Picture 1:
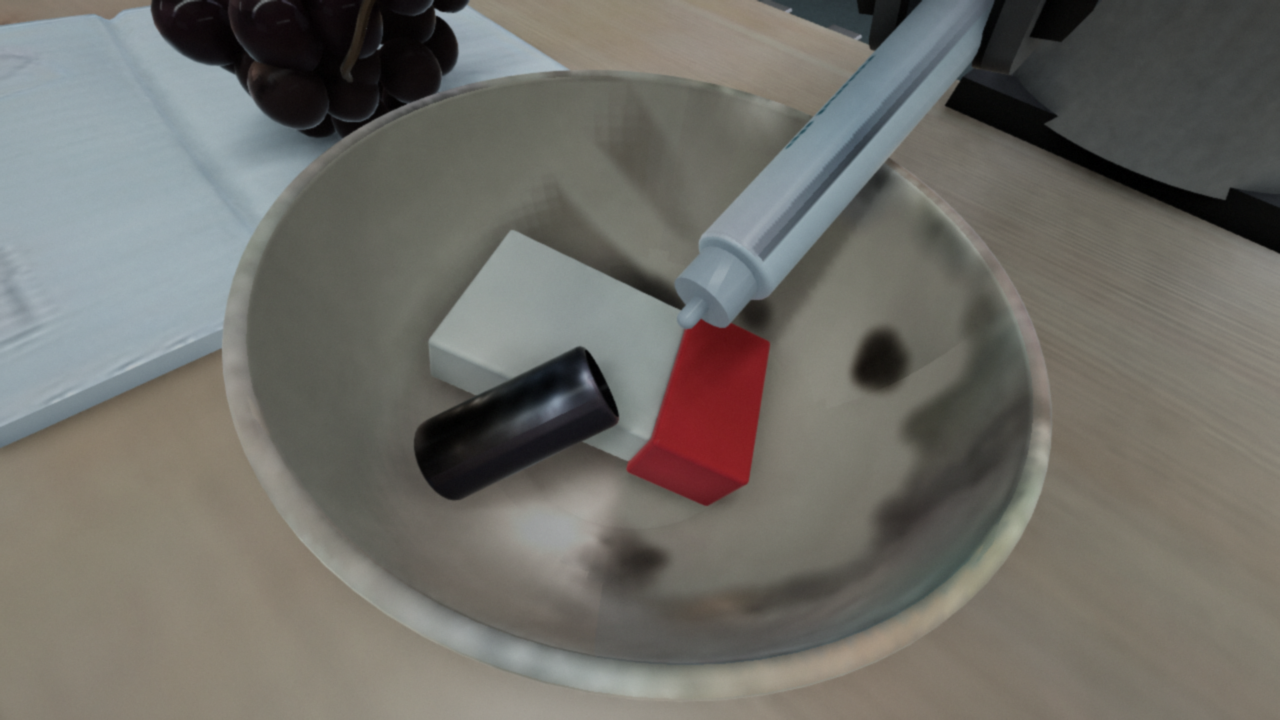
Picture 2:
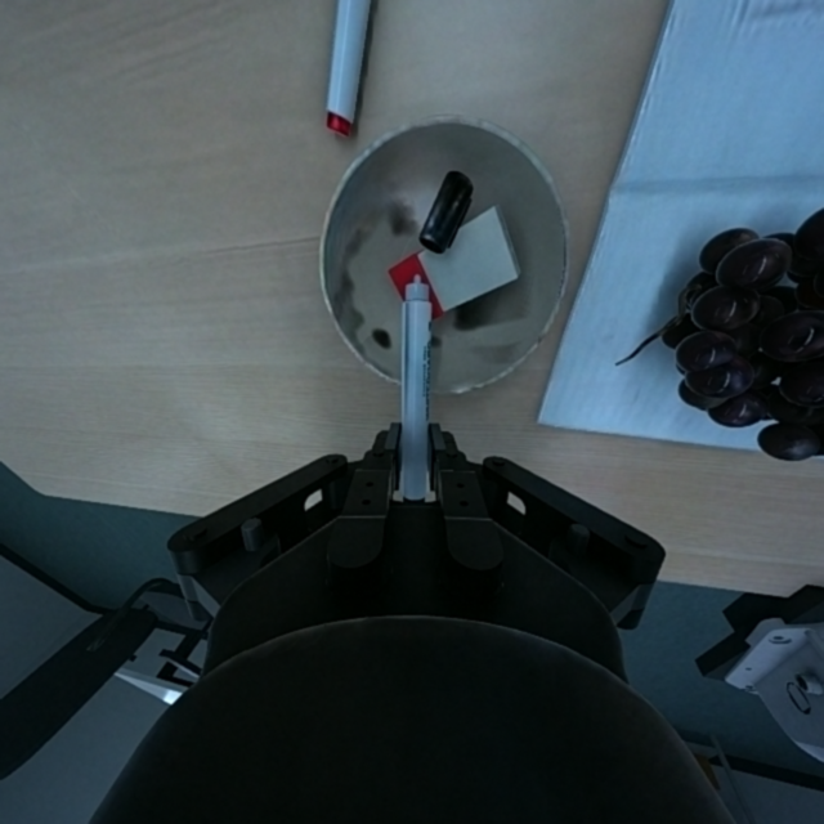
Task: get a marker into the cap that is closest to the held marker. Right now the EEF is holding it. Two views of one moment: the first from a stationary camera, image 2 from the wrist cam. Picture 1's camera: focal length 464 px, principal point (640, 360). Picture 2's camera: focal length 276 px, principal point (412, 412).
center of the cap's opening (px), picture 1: (601, 383)
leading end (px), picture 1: (680, 326)
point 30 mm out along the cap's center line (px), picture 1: (761, 305)
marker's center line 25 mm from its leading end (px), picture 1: (774, 221)
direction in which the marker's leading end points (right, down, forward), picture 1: [-0.66, 0.73, -0.19]
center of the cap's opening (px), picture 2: (431, 246)
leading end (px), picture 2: (417, 274)
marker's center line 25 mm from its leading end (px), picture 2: (416, 327)
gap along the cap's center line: 16 mm
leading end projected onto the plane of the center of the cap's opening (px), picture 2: (431, 242)
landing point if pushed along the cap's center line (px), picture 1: (591, 369)

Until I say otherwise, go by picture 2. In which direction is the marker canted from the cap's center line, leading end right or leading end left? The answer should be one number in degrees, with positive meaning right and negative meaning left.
-25.1

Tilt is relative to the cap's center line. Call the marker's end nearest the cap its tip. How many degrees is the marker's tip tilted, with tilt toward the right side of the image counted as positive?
-25.1°

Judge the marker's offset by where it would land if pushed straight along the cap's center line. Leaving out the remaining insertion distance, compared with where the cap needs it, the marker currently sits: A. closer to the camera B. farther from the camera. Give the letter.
A

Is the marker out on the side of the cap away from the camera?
No

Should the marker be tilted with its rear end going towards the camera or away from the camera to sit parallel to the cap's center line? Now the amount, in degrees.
3.3° away

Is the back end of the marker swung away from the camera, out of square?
No
